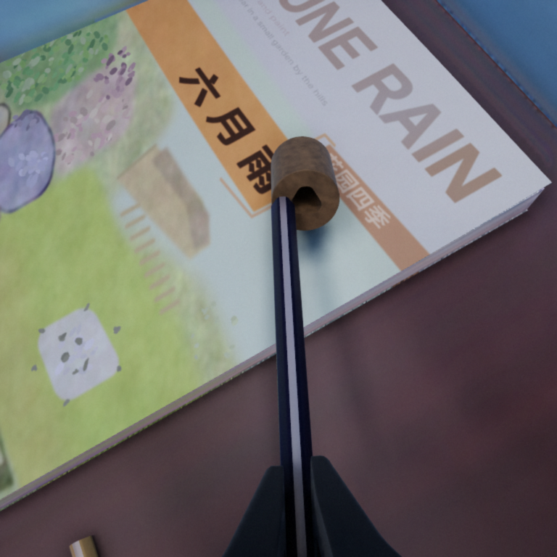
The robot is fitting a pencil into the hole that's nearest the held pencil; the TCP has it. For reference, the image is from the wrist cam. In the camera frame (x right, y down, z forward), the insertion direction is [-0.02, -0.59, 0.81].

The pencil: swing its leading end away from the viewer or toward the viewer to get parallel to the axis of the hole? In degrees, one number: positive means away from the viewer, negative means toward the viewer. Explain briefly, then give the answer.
Leading end at (282, 205)
50 mm back along its center line: (290, 355)
If it were straight, that would be at (288, 311)
The difference has a component of 51.6 px away from the viewer
At about 3.17 px/mm, that's 51.6 / 3.17 = 16.3 mm
Its rear end leans asin(16.3 / 50) = 19° that way, so its leading end points toward the viewer
=> 19

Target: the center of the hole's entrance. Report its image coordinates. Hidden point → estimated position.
(305, 201)

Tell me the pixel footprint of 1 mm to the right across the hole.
3.3

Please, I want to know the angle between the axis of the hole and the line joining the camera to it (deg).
28

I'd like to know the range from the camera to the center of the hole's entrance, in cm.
16.2 cm

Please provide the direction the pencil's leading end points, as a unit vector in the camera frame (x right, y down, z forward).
[-0.04, -0.82, 0.57]

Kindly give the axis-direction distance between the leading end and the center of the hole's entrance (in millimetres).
1.2

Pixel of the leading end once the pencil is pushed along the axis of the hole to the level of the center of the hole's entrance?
(282, 203)

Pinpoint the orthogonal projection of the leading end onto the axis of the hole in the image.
(305, 203)
